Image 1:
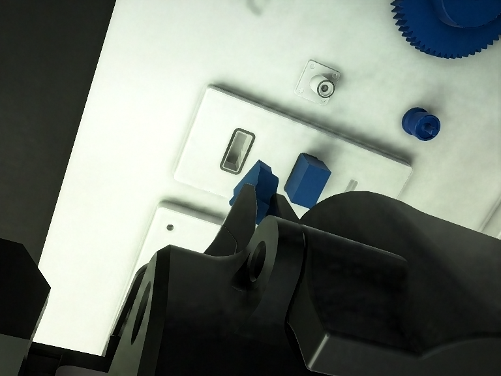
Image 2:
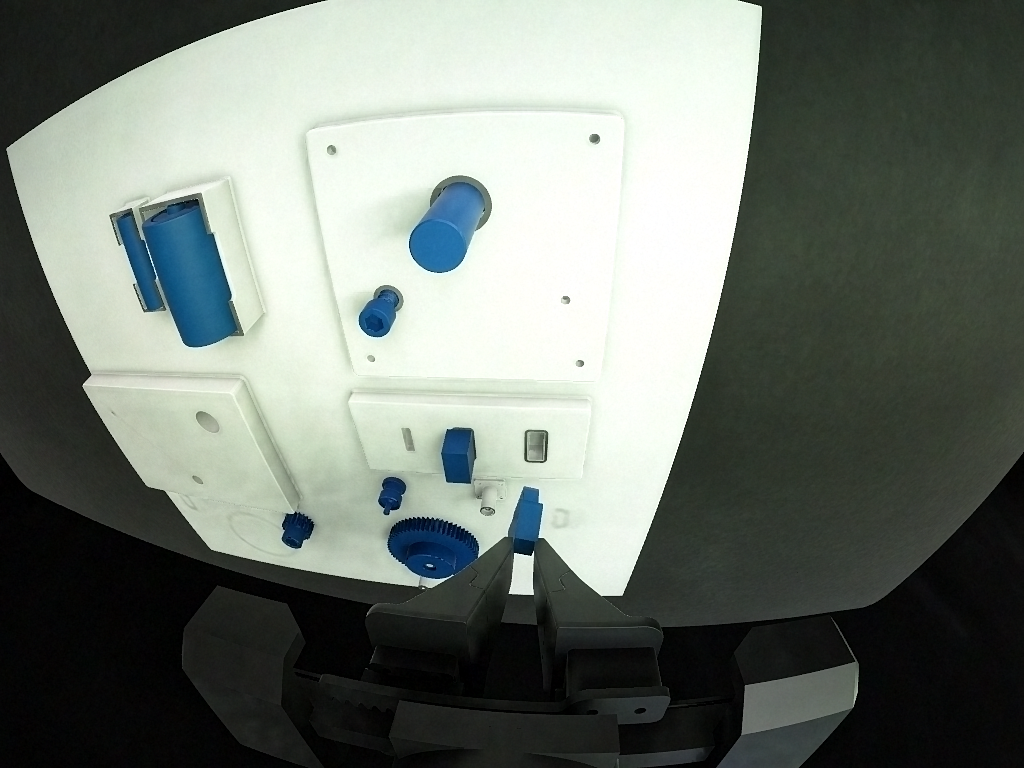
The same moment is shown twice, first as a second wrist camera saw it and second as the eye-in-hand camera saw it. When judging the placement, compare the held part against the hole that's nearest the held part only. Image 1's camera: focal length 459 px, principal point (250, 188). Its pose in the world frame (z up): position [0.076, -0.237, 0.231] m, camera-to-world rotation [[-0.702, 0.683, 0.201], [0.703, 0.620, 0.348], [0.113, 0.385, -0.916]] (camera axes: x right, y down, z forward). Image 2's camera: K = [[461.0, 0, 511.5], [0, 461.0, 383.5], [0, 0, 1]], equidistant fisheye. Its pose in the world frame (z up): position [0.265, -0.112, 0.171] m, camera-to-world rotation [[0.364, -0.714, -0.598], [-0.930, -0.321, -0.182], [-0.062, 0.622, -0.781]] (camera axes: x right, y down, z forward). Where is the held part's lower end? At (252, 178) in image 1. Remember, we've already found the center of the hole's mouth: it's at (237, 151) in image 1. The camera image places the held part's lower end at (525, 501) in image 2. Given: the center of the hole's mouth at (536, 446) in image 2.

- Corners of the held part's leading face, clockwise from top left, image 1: (258, 159), (271, 167), (245, 197), (233, 189)
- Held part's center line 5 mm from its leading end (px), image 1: (252, 184)
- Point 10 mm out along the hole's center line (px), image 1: (239, 158)
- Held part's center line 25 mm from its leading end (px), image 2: (523, 545)
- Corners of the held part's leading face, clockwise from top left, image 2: (523, 485), (539, 489), (527, 516), (513, 513)
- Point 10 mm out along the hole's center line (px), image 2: (535, 462)
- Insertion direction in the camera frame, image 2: [0.06, -0.62, 0.78]
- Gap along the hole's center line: 34 mm
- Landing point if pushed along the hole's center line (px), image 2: (528, 446)
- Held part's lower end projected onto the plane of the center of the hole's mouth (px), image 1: (244, 153)
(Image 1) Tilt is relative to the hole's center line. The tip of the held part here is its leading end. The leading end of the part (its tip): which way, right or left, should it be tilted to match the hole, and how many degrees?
Left, 5°
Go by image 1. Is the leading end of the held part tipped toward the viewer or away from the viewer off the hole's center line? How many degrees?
Toward, 6°
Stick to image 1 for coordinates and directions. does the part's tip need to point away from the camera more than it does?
yes
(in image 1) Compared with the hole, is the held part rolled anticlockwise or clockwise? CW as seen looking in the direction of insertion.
Clockwise
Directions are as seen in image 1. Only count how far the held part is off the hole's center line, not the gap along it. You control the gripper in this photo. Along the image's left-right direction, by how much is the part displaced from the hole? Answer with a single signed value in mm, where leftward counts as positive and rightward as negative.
-3 mm
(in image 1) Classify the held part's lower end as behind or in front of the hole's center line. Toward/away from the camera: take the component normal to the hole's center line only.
Behind
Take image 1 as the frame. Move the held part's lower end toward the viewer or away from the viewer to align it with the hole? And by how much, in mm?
Toward, 2 mm
